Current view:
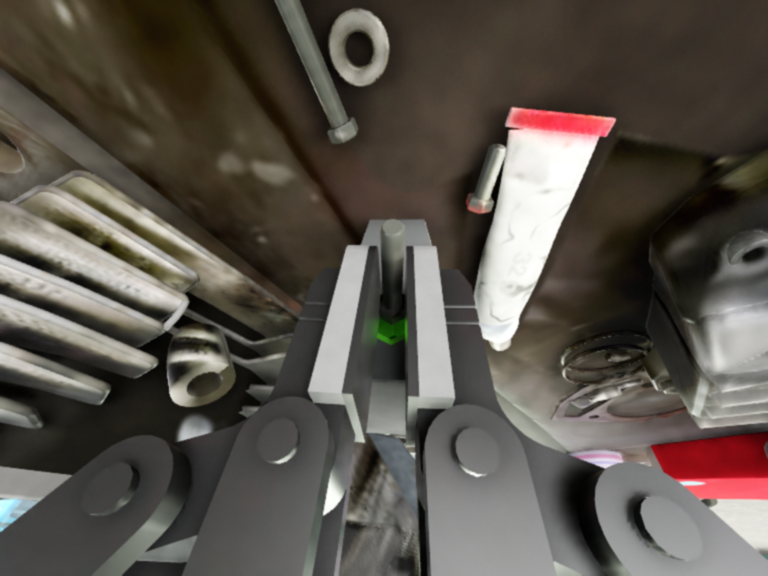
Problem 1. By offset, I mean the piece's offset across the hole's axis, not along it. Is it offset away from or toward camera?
Away
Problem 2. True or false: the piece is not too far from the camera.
False
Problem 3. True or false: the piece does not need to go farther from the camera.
True
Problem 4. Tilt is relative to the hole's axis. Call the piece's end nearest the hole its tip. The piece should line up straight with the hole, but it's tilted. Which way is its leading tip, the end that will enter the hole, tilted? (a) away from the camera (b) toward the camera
a
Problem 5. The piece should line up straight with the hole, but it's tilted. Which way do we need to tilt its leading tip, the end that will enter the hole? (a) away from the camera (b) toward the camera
b
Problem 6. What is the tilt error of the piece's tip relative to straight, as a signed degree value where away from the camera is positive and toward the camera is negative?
+4.8°
